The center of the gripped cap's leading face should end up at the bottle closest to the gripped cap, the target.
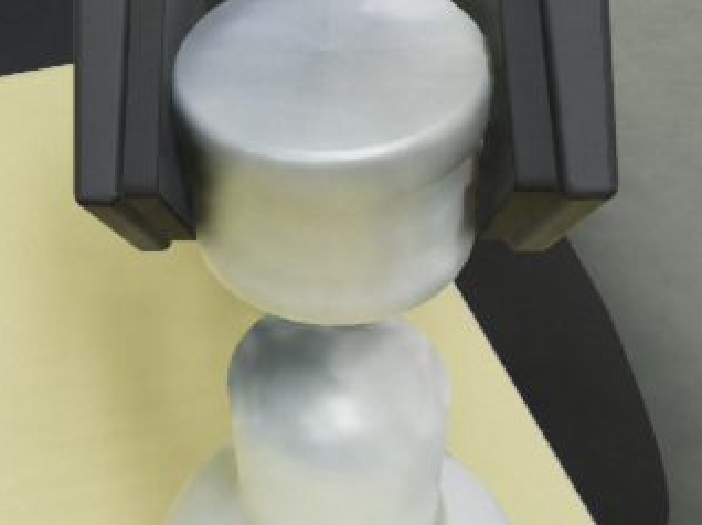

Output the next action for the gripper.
Tilt the gripped cap's rear end 4.8 degrees away from the viewer, pivoting on its leading end. Then push it straight on.
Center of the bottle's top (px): x=335, y=377
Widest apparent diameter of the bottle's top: 224 px
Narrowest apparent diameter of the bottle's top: 177 px
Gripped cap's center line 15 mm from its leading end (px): x=327, y=112
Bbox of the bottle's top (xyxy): [228, 297, 450, 475]
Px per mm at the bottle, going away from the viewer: 6.6
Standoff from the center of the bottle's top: 26.0 mm
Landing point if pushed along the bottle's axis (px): x=332, y=376
